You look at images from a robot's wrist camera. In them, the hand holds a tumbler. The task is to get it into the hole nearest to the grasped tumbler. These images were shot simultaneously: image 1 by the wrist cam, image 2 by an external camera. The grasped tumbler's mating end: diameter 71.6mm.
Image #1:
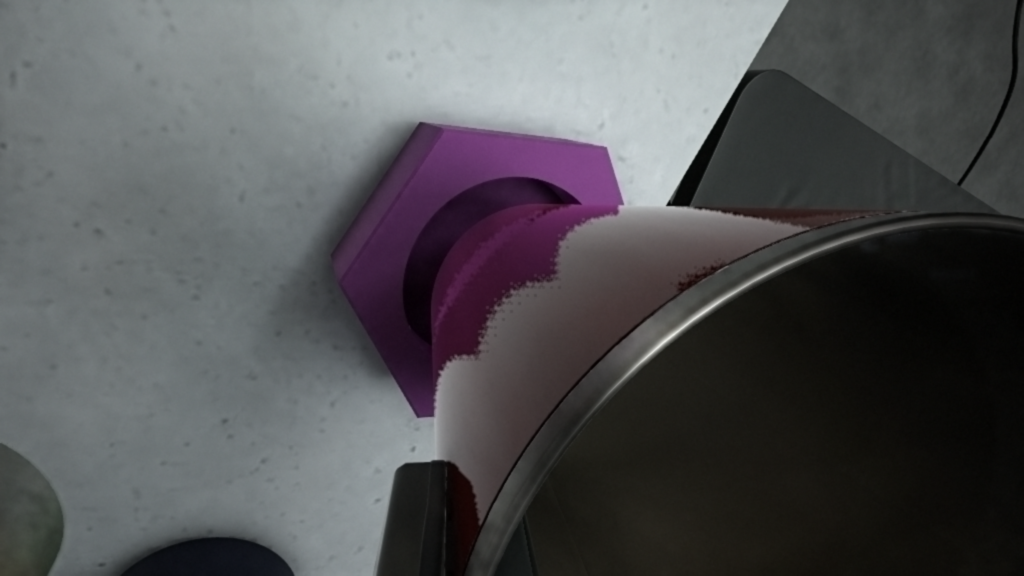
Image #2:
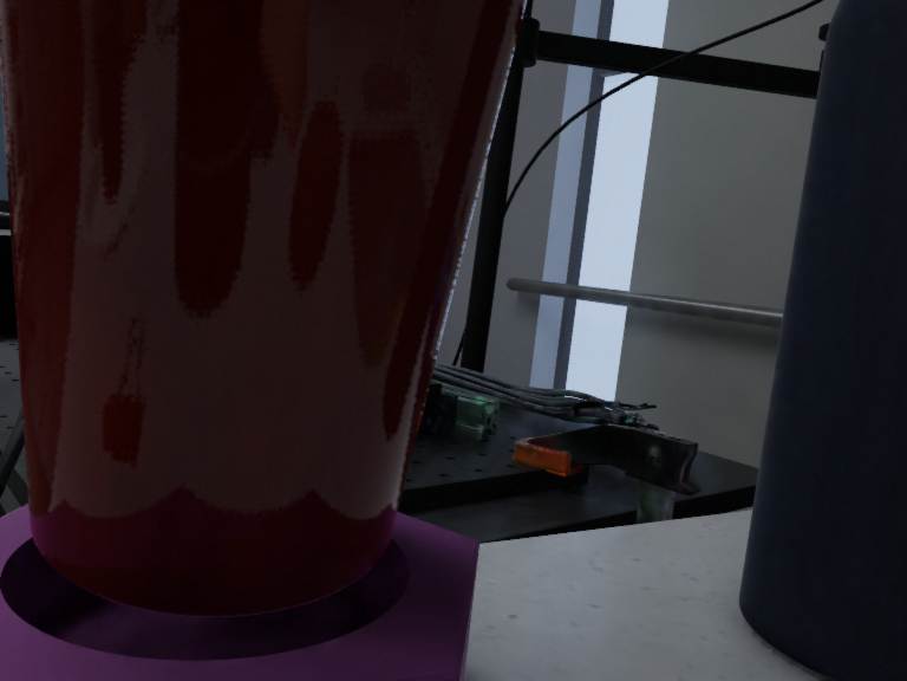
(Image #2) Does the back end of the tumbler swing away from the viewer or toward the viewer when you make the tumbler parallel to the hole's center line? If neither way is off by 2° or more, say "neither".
Away

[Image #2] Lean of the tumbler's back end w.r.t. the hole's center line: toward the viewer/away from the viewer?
Toward

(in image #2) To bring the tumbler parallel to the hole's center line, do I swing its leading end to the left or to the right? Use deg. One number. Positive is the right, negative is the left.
1

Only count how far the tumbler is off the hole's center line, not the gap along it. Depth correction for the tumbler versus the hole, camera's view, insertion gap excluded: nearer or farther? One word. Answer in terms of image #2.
nearer
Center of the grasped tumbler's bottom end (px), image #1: (533, 306)
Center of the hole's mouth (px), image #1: (510, 285)
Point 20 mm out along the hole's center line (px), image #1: (533, 305)
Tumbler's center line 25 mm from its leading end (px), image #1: (554, 327)
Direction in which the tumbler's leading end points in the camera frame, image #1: [-0.21, -0.21, 0.95]
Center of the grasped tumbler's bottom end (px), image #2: (223, 510)
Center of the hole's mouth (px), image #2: (220, 558)
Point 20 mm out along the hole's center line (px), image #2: (228, 457)
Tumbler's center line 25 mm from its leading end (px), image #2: (235, 396)
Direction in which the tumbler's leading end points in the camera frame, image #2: [-0.18, 0.94, 0.28]
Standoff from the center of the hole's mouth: 6.7 mm
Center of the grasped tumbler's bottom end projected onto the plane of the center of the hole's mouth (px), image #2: (221, 541)
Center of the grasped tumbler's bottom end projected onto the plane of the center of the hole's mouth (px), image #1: (526, 299)

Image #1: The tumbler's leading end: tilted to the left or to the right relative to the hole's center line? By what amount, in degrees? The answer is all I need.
8° right

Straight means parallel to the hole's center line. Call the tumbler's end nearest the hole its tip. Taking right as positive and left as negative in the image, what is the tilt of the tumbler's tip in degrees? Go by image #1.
8°

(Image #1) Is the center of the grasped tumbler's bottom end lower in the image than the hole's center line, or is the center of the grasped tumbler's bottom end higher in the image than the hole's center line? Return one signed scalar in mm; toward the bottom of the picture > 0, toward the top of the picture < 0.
6.0

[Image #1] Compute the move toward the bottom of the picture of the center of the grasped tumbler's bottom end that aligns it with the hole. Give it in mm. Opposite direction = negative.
-6.0
